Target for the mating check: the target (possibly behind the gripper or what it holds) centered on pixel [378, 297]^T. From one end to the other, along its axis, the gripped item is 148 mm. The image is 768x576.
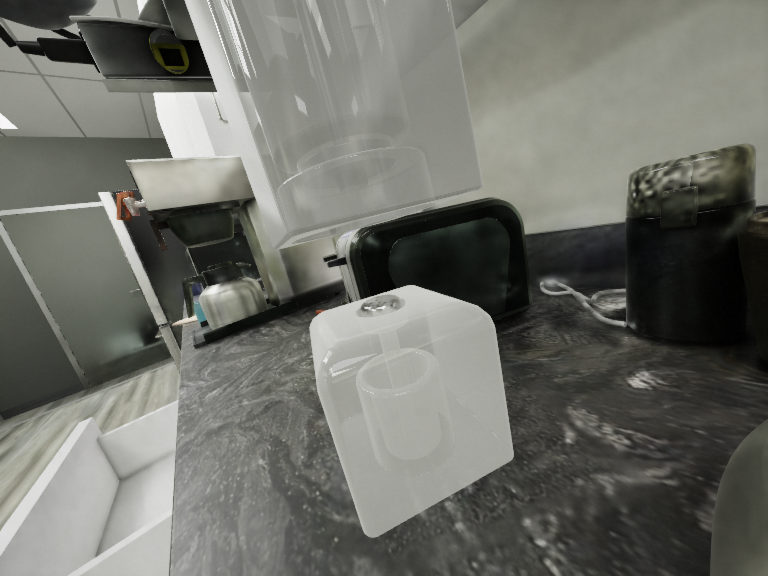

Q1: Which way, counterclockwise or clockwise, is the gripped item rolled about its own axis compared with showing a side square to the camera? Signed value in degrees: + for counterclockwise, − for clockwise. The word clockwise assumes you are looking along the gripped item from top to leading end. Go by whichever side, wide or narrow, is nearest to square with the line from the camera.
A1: 23
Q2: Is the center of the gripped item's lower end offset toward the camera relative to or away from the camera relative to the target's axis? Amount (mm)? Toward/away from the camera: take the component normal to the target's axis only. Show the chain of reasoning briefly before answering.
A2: Leading end at (364, 224), target at (378, 297)
Gap along the axis ≈ 22.3 mm
Pushed straight on, it lands at (382, 298)
Its miss has a component of 1.8 px toward the camera
Scale that way ≈ 0.83 px/mm
Offset = 1.8 / 0.83 = 2.2 mm
So: 2.2 mm toward
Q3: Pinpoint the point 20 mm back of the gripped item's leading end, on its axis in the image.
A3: (343, 149)
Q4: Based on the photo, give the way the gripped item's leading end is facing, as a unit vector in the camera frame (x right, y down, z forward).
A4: [0.26, 0.94, 0.21]
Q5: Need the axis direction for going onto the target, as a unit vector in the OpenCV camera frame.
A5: [0.23, 0.95, 0.22]
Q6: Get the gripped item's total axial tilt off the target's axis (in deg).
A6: 2
